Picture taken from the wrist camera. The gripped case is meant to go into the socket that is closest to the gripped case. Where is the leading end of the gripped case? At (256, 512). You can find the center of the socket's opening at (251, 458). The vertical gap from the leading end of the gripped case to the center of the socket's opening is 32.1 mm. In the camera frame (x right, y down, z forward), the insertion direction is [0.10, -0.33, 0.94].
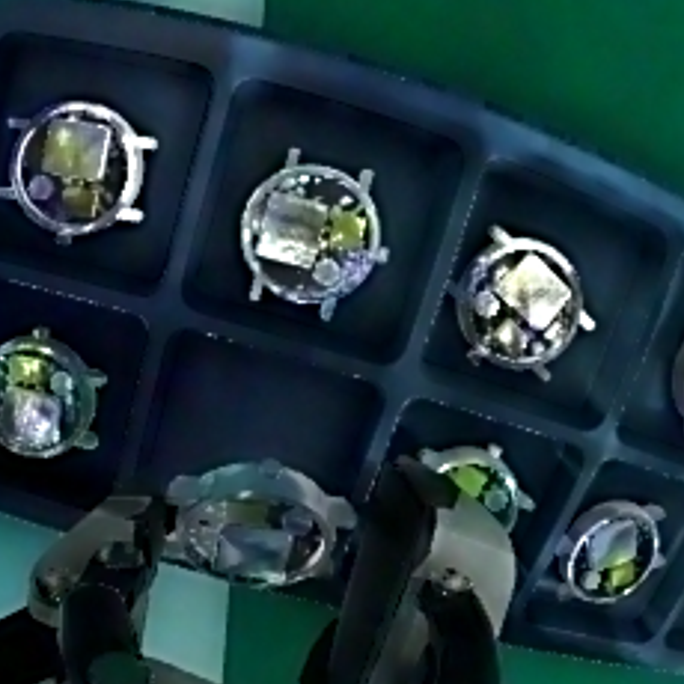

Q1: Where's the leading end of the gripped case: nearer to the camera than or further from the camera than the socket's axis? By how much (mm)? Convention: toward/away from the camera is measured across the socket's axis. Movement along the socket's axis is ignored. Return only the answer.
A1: nearer, 0.4 mm
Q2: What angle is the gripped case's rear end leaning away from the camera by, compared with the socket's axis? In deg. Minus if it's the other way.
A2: 21
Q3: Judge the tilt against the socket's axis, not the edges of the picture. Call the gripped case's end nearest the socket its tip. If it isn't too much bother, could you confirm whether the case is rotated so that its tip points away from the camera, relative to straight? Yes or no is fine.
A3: No
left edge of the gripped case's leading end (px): (181, 506)
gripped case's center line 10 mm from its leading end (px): (254, 545)
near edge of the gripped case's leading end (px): (262, 459)
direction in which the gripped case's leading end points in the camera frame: [0.09, -0.64, 0.76]
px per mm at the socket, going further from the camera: 3.2
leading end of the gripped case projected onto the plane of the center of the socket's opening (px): (260, 458)
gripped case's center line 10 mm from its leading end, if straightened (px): (254, 533)
